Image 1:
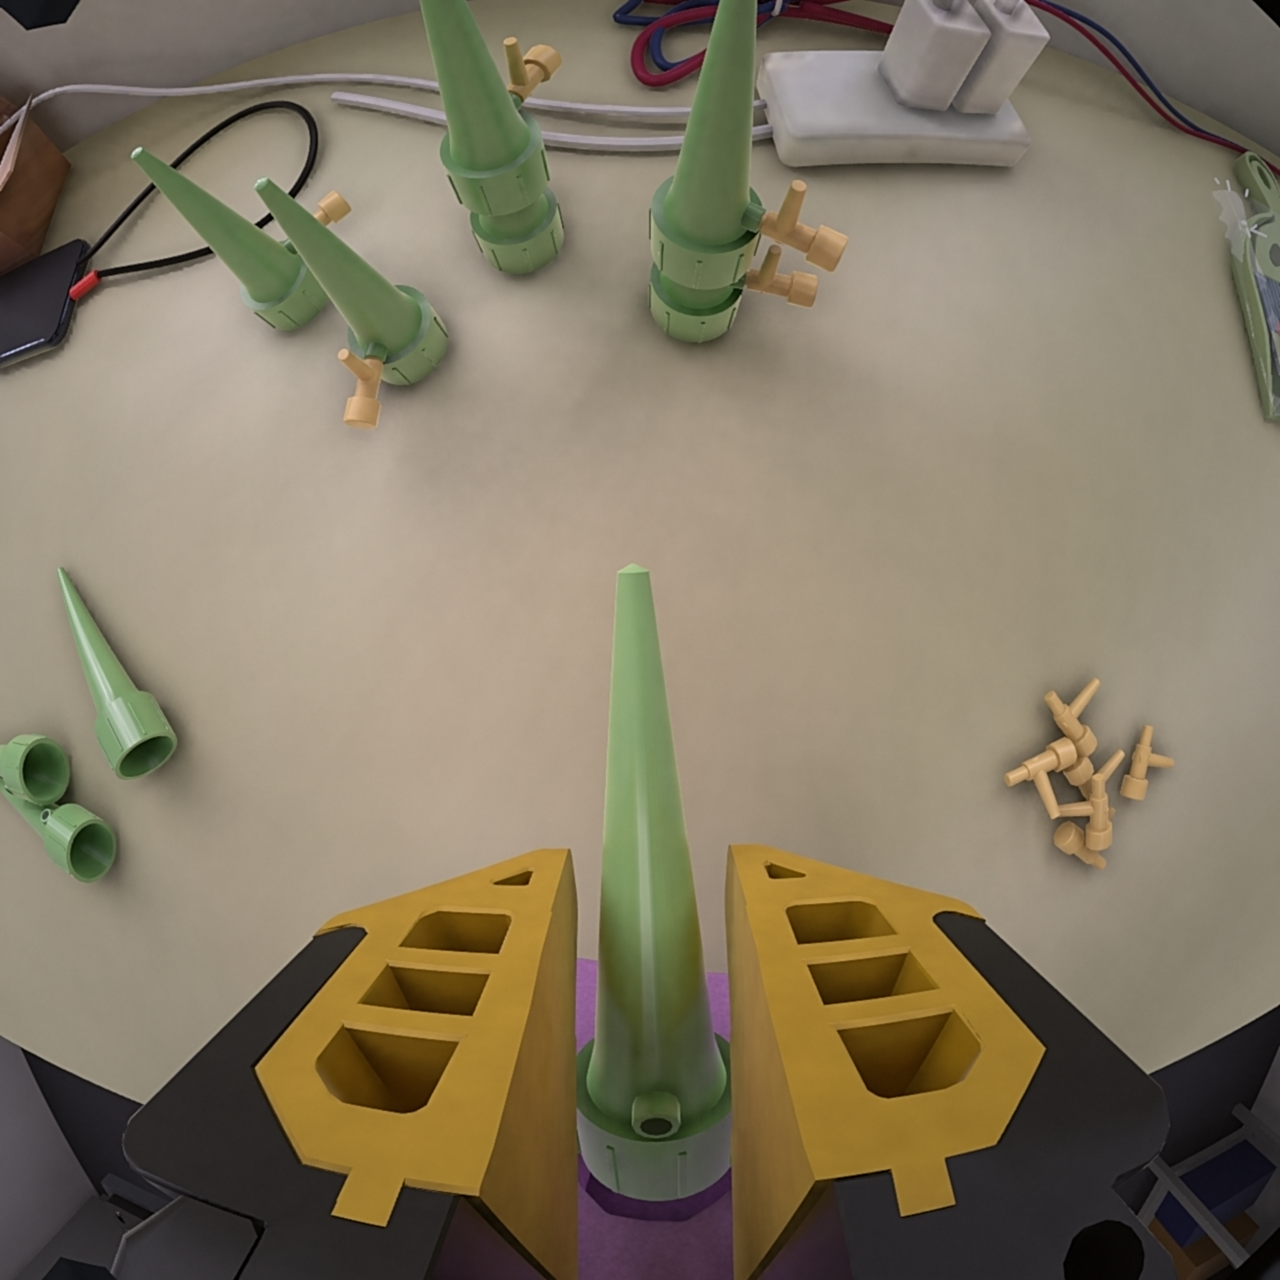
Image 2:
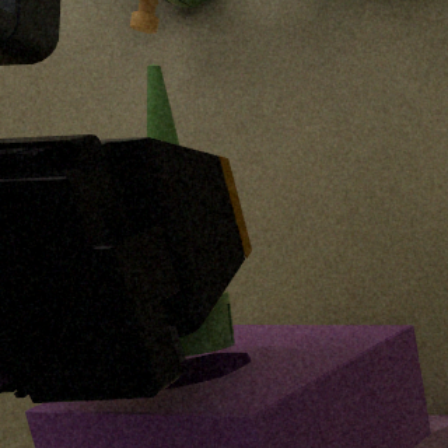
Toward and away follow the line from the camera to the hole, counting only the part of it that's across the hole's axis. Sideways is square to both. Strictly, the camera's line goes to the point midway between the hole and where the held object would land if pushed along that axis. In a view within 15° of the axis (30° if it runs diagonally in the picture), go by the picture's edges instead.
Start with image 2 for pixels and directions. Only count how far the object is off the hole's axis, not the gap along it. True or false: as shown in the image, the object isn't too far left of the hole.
False

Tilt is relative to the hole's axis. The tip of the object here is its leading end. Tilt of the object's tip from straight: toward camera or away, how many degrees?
Toward, 6°

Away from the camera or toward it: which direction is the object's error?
Toward the camera.

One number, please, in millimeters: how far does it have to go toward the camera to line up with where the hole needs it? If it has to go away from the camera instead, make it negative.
-2.5 mm

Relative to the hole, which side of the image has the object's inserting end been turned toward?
Left

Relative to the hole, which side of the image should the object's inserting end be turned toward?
Right

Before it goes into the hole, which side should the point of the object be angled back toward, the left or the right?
It should be angled back toward the right.
